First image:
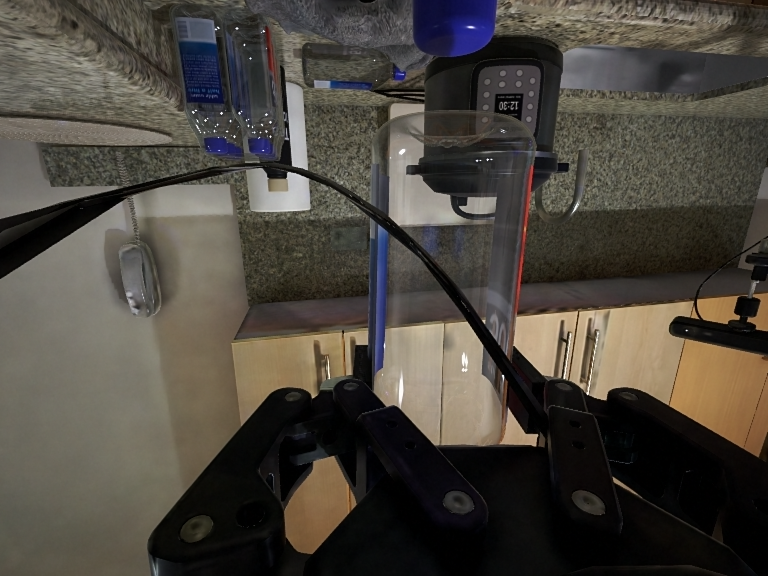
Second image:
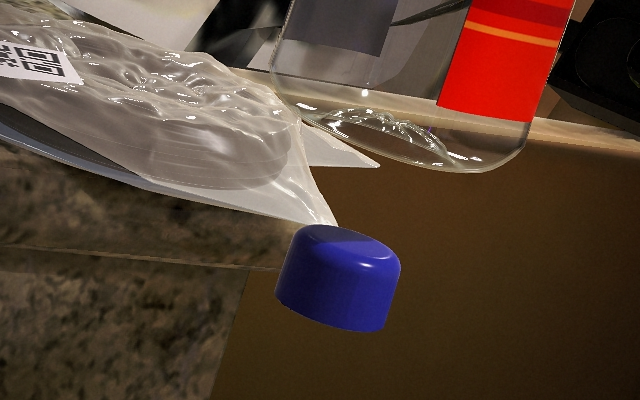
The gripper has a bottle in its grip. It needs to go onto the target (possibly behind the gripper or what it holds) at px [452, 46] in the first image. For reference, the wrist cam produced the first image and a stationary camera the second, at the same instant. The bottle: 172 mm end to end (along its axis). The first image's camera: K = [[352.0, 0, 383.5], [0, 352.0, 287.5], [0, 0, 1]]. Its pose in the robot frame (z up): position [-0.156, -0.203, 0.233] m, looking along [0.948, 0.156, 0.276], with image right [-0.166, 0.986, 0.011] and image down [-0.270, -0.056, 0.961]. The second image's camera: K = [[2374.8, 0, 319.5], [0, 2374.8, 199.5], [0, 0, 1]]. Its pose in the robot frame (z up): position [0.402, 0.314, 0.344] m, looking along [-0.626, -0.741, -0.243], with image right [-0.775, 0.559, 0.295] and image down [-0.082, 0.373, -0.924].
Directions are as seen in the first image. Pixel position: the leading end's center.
(449, 125)
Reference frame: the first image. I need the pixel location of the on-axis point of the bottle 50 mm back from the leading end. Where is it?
(442, 248)
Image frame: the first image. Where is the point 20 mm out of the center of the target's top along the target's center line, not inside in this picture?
(450, 103)
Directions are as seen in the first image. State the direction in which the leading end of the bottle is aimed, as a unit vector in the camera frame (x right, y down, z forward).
[0.03, -0.98, -0.21]
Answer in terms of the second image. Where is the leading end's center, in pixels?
(384, 143)
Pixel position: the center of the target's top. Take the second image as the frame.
(351, 240)
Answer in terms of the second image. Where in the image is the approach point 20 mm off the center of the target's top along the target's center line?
(373, 171)
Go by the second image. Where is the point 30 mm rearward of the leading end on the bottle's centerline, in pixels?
(420, 37)
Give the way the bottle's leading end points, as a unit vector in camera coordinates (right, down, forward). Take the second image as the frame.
[-0.32, 0.93, 0.17]
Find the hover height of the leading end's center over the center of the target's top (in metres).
0.0281 m
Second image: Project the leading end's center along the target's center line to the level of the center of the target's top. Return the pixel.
(352, 240)
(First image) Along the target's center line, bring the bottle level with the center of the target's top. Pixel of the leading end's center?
(452, 45)
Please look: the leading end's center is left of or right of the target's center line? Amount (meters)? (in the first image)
0.0000 m
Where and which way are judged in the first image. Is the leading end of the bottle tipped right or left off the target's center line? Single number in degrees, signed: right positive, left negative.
1
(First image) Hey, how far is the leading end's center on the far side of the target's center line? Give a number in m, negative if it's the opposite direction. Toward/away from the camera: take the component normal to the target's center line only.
-0.0008
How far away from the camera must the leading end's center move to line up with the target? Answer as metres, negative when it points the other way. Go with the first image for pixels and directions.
0.0008
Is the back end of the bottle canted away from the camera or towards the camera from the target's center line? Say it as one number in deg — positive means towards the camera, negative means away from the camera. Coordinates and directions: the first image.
4
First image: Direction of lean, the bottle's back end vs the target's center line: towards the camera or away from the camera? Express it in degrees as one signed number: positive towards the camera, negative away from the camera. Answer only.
4
